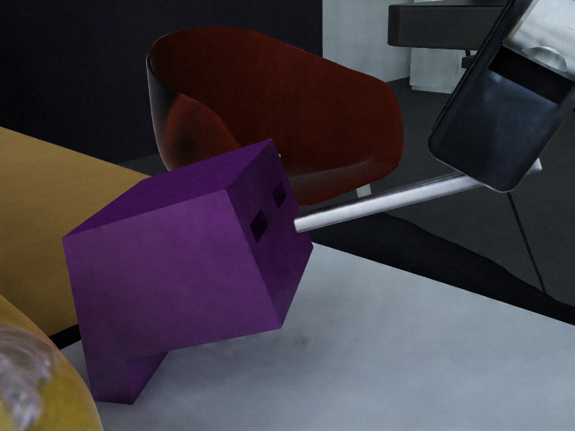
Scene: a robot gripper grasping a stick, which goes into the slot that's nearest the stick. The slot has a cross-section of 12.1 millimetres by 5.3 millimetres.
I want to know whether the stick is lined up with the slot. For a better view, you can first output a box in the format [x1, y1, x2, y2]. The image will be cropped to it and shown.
[220, 100, 460, 340]
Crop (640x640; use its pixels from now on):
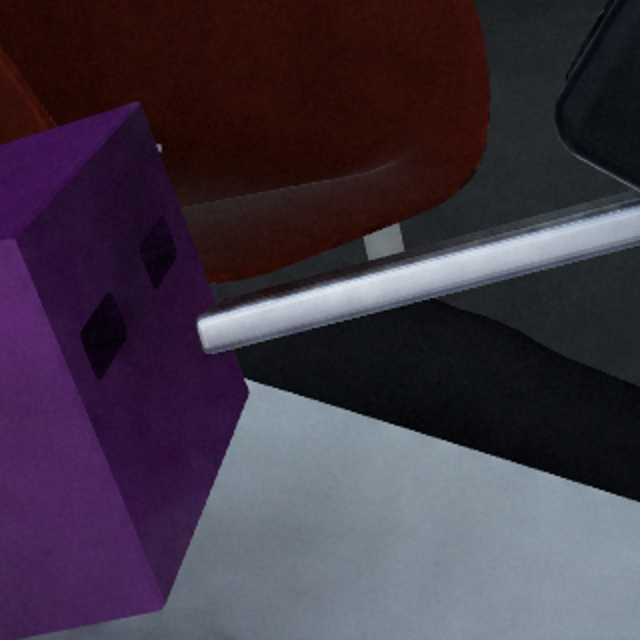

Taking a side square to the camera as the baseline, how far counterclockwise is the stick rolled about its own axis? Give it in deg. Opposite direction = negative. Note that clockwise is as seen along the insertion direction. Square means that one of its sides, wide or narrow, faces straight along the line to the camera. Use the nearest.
6

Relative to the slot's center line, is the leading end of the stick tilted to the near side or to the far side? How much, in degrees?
1° to the far side

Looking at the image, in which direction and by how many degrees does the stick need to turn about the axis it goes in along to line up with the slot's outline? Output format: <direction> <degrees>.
counterclockwise 13

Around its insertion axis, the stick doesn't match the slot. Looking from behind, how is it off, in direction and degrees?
Clockwise by 13°
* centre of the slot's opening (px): (104, 334)
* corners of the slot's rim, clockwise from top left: (110, 288), (129, 334), (98, 384), (78, 334)
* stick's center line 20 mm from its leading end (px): (410, 275)
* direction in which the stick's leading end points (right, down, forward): [-0.91, 0.24, 0.33]
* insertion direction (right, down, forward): [-0.92, 0.25, 0.32]
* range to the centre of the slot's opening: 15.0 cm
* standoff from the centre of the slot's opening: 10.7 mm
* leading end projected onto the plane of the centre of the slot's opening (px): (112, 353)
